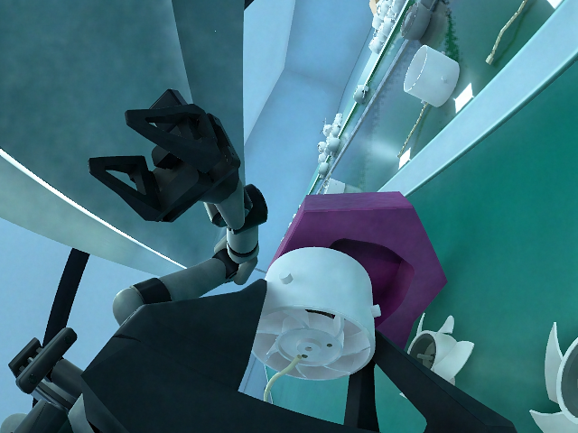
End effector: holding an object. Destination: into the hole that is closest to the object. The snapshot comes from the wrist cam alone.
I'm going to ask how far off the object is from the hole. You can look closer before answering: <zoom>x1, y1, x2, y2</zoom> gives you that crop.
<zoom>130, 93, 470, 433</zoom>
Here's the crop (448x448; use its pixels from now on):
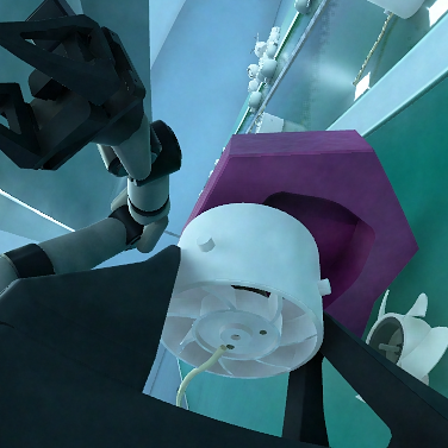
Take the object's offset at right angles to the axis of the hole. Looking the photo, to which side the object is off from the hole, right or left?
Left
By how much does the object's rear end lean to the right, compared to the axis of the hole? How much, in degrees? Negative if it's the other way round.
-5
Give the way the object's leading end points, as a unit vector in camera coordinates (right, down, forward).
[0.18, -0.47, 0.87]
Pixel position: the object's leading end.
(247, 261)
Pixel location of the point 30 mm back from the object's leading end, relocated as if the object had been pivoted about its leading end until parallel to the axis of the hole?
(245, 321)
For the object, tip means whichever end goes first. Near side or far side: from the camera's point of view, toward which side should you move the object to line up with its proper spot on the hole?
Far side
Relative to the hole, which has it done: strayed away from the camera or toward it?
toward
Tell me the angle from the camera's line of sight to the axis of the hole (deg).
36°
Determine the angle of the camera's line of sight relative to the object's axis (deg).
44°
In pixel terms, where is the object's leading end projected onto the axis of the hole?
(302, 269)
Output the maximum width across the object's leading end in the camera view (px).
141 px
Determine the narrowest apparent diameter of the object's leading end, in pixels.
102 px
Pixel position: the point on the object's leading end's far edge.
(254, 306)
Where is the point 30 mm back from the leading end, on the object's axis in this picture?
(237, 329)
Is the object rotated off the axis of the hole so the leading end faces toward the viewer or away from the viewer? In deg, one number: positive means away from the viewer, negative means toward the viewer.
-7
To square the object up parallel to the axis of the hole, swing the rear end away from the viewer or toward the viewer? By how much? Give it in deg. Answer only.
Toward, 7°
